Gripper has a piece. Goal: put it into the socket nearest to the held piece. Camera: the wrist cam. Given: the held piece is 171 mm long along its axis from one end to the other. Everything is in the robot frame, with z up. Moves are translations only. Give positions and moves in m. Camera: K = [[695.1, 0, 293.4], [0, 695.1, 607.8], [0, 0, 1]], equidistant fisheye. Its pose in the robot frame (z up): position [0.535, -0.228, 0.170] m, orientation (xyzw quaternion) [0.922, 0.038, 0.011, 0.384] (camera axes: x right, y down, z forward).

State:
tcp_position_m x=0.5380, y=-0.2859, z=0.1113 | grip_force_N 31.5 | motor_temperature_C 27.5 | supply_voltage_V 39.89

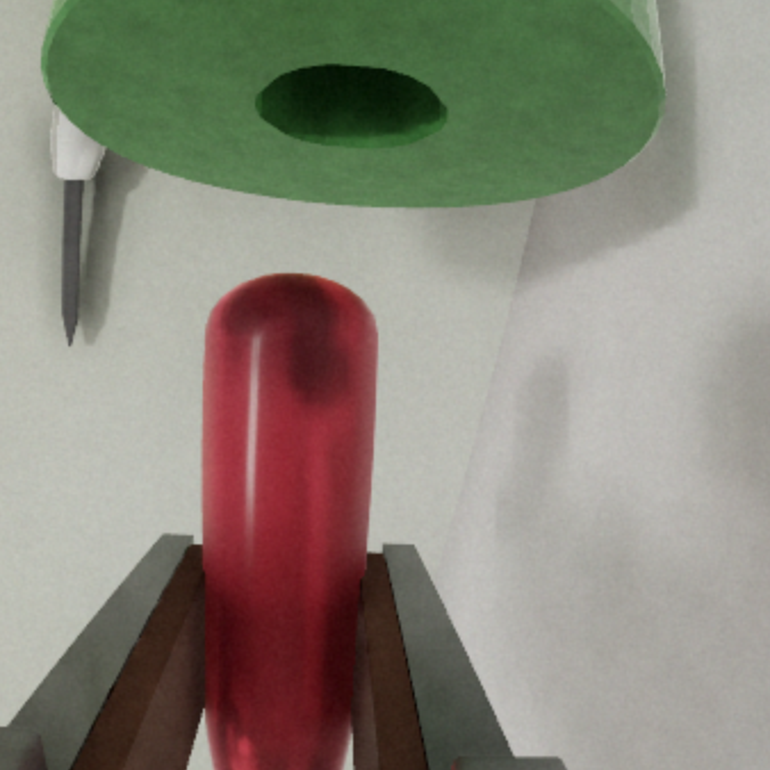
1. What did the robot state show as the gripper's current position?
x=0.5380, y=-0.2859, z=0.1113

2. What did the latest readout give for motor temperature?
27.5 C

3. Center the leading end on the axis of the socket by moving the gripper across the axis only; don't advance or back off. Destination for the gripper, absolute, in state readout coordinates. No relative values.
x=0.5428, y=-0.2868, z=0.1098

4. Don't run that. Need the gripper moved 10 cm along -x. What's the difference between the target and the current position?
x=-0.1000, y=0.0000, z=0.0000
